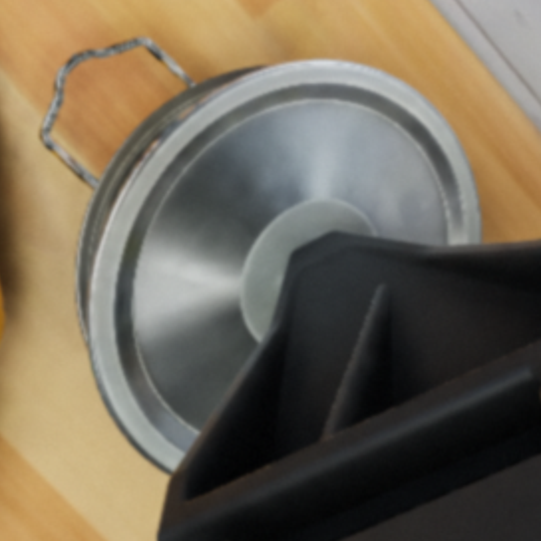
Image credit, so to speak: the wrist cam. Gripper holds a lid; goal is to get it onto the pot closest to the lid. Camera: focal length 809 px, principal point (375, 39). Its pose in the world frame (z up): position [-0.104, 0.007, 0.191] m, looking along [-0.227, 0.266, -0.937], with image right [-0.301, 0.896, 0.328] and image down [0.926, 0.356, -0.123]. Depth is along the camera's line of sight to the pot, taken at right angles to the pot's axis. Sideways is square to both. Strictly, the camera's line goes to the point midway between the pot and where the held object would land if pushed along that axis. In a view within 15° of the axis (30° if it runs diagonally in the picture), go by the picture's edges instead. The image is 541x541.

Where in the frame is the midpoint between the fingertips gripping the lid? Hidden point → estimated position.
(338, 270)
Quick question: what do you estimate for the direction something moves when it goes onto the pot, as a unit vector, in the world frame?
[0.00, 0.00, -1.00]
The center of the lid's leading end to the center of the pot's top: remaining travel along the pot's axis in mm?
Unclear when looking along the axis: about 14 to 36 mm. A side view would settle it.
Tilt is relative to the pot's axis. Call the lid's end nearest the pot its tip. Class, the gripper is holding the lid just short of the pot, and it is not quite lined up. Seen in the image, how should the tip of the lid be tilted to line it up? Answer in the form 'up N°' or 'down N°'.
down 2.1°
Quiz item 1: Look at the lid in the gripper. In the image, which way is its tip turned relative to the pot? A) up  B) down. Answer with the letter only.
A
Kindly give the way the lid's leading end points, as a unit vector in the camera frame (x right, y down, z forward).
[-0.53, -0.07, 0.85]
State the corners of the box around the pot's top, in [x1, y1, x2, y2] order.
[74, 63, 463, 469]
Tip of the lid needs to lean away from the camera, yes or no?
Yes
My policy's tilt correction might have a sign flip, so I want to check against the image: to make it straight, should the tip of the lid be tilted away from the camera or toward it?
The tip should be tilted away from the camera.
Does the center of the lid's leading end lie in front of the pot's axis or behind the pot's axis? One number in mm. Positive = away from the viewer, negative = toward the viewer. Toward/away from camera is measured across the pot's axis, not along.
+1.6
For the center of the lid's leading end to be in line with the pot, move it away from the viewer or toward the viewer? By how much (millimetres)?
Toward, 1.6 mm
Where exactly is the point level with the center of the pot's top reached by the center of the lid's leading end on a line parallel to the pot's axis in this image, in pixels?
(289, 262)
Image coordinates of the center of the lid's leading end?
(307, 272)
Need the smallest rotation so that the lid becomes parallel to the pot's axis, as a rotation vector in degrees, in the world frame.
[16, -6, 0]
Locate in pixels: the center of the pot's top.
(284, 260)
